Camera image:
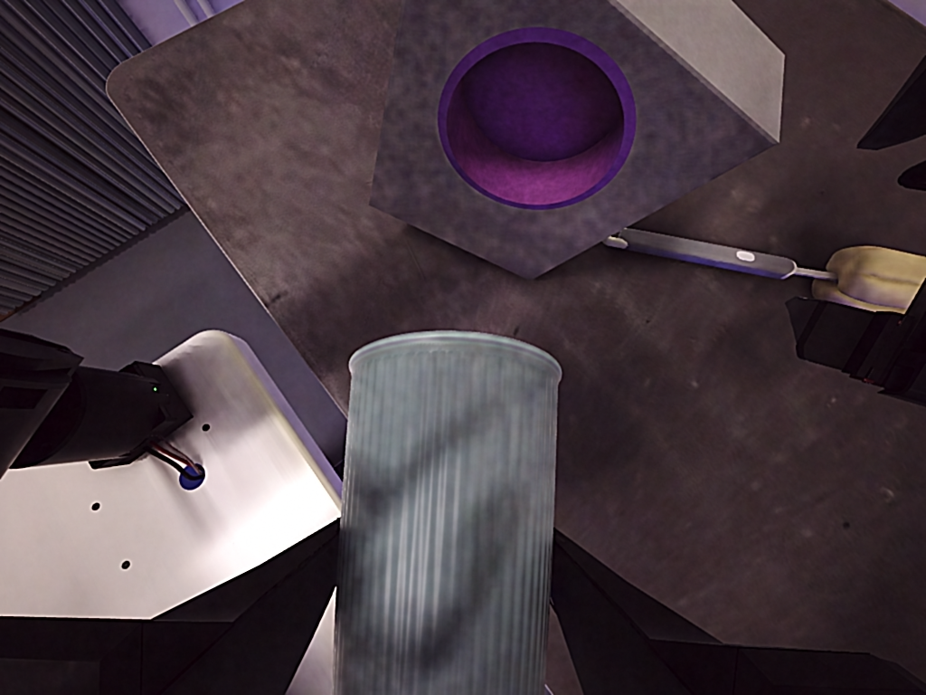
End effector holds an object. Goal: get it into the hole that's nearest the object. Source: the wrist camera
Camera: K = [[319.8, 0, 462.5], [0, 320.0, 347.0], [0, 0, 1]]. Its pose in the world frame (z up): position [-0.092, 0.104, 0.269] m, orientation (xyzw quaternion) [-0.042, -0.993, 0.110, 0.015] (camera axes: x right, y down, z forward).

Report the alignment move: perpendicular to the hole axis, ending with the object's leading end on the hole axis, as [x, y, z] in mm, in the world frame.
[-3.6, 1.3, 0.2]
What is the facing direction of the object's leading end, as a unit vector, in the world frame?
[-0.13, -0.97, -0.19]
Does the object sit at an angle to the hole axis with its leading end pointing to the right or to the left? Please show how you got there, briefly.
Leading end at x=454, y=375
50 mm back along its center line: x=447, y=512
If it were straight, that would be at x=418, y=503
The difference has a component of 29.6 px to the right
At about 2.78 px/mm, that's 29.6 / 2.78 = 10.6 mm
Its back end leans asin(10.6 / 50) = 12° that way, so its leading end points to the left
Answer: left
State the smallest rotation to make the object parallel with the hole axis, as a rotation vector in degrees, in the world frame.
[-10, 4, -13]
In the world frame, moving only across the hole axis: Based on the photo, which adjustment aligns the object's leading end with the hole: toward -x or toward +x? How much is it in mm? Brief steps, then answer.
Move to the right ≈ 3.8 mm, along [-0.94, 0.35, -0.03]
Move away from the viewer ≈ -0.3 mm, along [0.03, -0.01, -1.00]
x: 3.8 × -0.94 + -0.3 × 0.03 = -3.6 mm
Answer: 3.6 mm -x
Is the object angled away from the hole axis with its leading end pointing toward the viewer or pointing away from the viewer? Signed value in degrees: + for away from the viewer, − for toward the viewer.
12
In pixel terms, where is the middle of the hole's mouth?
x=528, y=143
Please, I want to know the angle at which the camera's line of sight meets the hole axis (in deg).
44
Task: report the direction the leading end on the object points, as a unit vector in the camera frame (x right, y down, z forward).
[0.04, -0.91, 0.40]
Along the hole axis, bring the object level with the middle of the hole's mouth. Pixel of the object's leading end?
x=520, y=142
